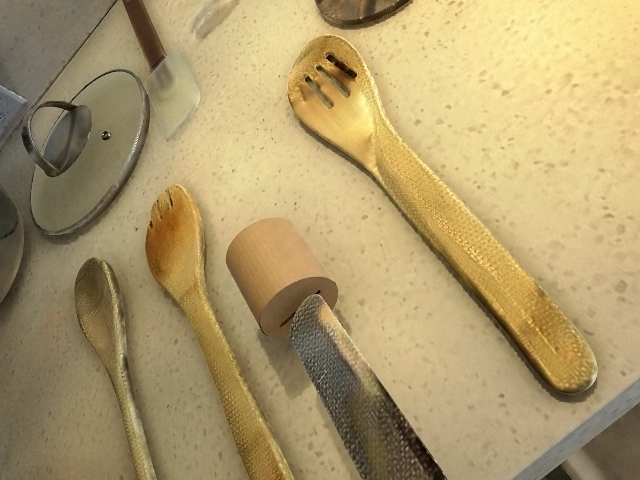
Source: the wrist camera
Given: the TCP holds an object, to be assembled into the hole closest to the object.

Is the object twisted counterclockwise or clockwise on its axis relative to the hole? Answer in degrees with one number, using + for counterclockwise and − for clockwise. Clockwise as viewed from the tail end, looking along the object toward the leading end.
13
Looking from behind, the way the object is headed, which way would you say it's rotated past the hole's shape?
Counterclockwise.
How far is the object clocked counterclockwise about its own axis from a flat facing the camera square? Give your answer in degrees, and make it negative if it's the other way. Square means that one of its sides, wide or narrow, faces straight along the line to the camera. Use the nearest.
29
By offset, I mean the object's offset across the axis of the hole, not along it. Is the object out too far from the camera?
No
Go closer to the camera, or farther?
Farther.
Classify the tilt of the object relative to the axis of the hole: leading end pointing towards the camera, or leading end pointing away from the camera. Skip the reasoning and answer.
away
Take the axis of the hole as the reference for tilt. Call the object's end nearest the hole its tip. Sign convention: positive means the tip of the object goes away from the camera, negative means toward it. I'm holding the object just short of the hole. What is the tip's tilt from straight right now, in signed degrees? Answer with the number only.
19
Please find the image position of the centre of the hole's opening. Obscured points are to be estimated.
(300, 308)
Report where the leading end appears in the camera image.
(299, 308)
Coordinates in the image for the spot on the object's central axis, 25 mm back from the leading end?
(316, 335)
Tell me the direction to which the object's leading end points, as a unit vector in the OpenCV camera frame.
[-0.34, -0.39, 0.85]
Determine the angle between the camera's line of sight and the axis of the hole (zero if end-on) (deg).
55
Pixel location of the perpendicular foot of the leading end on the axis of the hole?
(303, 313)
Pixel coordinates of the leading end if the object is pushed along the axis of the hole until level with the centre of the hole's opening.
(296, 303)
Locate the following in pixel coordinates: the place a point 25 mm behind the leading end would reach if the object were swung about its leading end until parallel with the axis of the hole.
(322, 346)
